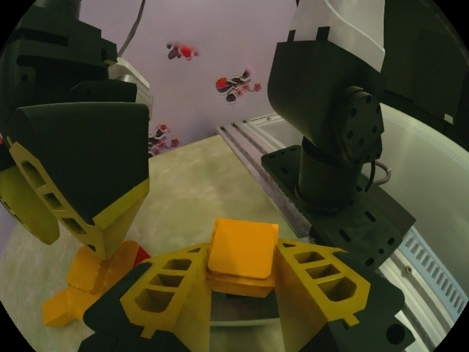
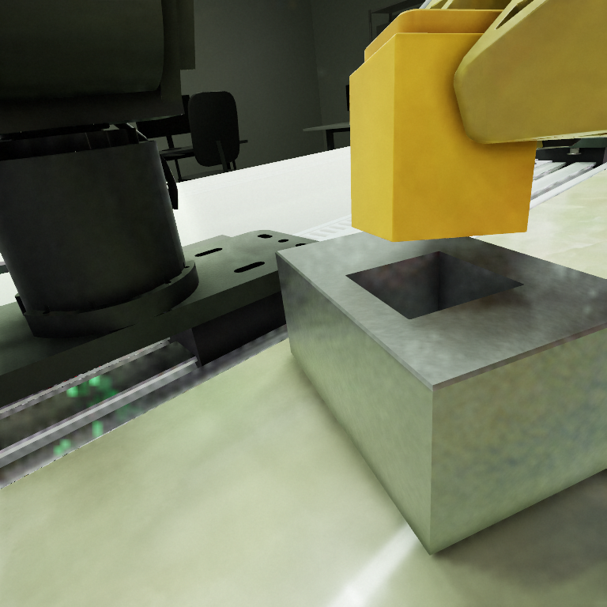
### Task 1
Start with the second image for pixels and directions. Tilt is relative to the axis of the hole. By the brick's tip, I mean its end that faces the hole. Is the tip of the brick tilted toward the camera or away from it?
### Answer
toward
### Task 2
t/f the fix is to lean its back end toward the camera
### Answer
true
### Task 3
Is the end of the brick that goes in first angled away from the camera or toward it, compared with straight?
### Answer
toward
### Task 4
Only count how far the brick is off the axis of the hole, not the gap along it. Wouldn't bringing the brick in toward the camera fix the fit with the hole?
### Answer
Yes
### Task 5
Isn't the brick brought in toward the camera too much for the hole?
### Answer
No
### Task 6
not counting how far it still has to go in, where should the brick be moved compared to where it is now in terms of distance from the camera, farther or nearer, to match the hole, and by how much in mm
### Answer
nearer, 2.2 mm
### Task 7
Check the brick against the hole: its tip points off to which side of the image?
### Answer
Left
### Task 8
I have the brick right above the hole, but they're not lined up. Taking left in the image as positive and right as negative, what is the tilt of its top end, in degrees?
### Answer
-2°
